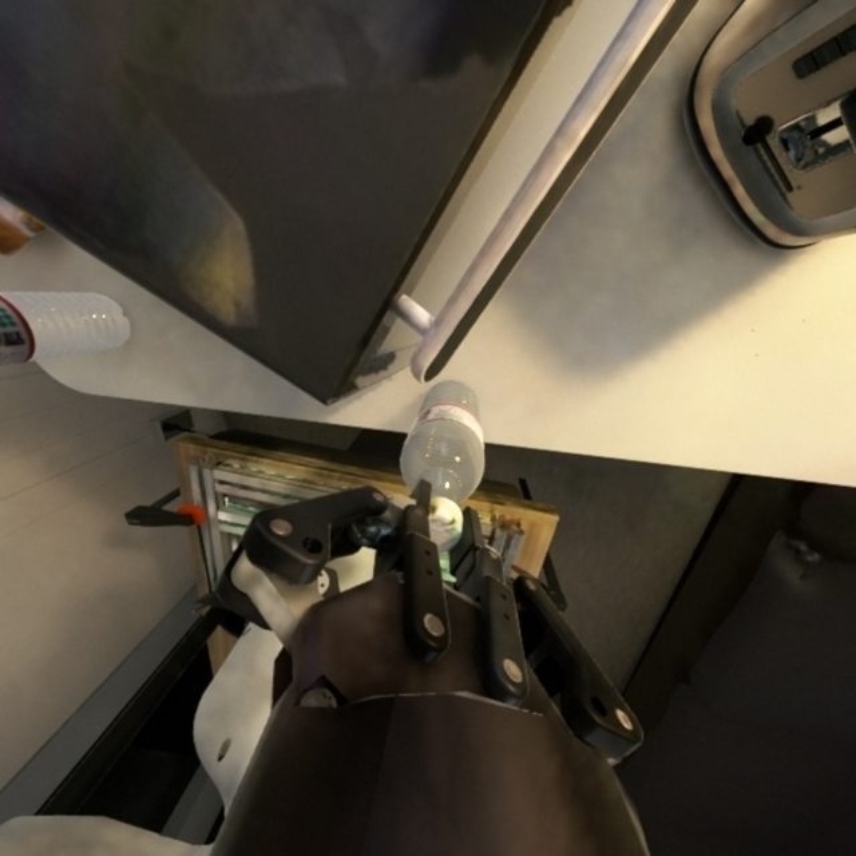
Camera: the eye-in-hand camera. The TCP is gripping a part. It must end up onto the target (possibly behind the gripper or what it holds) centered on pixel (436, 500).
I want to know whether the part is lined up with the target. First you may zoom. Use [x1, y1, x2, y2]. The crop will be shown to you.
[380, 410, 520, 550]
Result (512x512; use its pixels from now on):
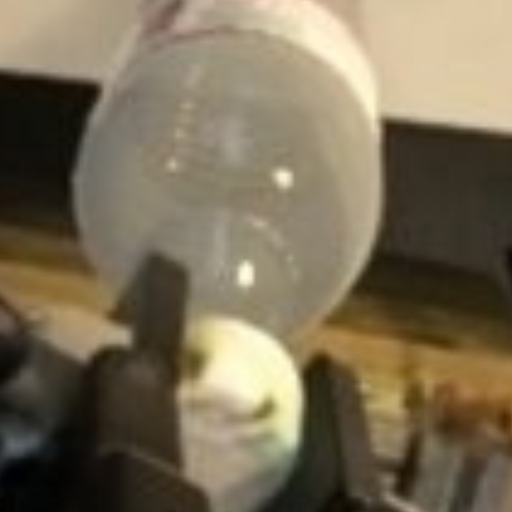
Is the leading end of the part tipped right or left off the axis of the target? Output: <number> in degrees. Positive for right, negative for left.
1
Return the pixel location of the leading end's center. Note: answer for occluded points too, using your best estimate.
x=211, y=393
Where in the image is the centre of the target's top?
x=206, y=330
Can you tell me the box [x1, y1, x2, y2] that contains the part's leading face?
[124, 317, 300, 465]
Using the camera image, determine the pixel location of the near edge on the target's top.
x=214, y=269
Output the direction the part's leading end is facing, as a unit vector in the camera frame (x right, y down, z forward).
[0.13, -0.36, 0.92]
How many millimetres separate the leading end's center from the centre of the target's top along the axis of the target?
18.9 mm
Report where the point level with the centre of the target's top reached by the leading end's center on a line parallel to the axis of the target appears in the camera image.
x=221, y=321
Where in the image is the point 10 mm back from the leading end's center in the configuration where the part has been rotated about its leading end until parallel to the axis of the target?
x=205, y=437
